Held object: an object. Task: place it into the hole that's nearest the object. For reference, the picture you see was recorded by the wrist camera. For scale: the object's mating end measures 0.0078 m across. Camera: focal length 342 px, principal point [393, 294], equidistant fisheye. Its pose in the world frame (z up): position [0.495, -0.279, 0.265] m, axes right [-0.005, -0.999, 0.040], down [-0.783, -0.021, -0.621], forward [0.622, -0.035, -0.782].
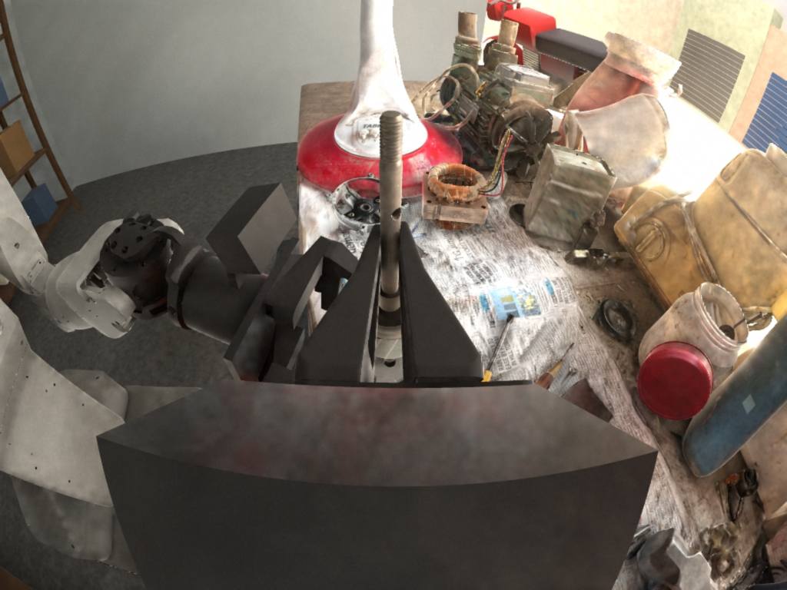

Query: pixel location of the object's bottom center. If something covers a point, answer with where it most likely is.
[389, 357]

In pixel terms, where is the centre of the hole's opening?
[389, 361]

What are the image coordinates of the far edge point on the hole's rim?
[390, 356]

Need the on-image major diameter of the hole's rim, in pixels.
12 px

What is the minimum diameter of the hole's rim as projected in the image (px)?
10 px

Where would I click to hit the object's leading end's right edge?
[395, 357]

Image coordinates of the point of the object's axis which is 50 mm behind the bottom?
[389, 317]

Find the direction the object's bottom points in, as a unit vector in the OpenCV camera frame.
[-0.01, 0.60, 0.80]

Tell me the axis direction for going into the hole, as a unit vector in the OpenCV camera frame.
[-0.04, 0.62, 0.78]

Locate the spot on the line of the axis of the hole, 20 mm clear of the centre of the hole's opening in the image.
[390, 347]

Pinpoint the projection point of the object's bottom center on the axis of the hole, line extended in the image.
[390, 359]

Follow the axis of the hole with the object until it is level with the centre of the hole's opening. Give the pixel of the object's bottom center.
[389, 359]

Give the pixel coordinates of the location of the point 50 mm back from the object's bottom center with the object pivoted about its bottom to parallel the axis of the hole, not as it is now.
[392, 316]

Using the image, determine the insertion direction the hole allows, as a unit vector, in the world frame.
[0.00, 0.00, -1.00]

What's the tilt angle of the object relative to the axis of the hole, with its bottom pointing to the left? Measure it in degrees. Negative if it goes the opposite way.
-2

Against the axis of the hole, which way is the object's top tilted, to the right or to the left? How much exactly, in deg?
left, 2°

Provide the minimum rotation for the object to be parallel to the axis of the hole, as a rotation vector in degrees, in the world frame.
[2, 1, 0]

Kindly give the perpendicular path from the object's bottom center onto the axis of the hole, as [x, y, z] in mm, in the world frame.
[-2.0, -0.4, 0.0]

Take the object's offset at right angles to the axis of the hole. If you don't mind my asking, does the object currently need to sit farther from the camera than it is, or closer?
closer

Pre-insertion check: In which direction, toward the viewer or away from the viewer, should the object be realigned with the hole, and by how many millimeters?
Toward the viewer, 1.9 mm

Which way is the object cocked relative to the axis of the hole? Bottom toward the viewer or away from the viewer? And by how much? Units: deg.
away, 1°
